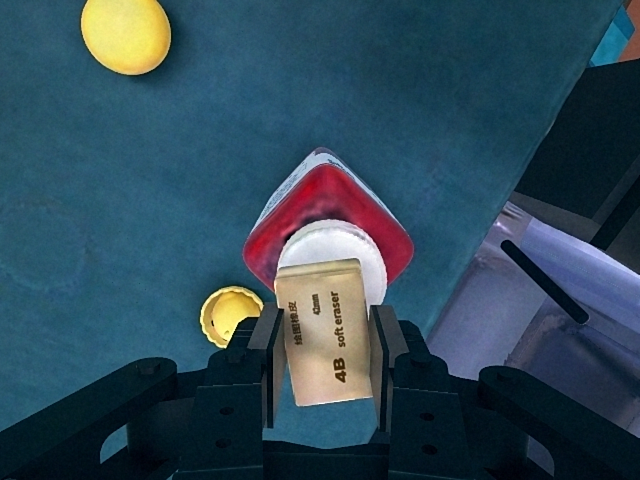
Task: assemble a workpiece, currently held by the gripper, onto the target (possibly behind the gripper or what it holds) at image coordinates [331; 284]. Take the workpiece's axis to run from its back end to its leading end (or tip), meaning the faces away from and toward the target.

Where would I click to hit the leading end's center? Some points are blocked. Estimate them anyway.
(327, 324)

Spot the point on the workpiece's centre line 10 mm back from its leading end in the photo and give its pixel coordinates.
(327, 337)

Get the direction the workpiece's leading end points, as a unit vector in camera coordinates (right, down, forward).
[0.02, -0.24, 0.97]

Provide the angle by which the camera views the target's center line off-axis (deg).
19°

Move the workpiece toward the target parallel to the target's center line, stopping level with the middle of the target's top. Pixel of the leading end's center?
(326, 309)

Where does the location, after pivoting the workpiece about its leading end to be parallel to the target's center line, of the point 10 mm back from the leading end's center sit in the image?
(328, 337)

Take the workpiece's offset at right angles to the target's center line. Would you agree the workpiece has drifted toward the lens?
No

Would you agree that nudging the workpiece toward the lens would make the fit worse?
No

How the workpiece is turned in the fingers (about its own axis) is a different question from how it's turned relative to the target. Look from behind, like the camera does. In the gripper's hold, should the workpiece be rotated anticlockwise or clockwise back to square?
It should be rotated clockwise by 9 degrees.

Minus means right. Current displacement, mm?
2.5 mm
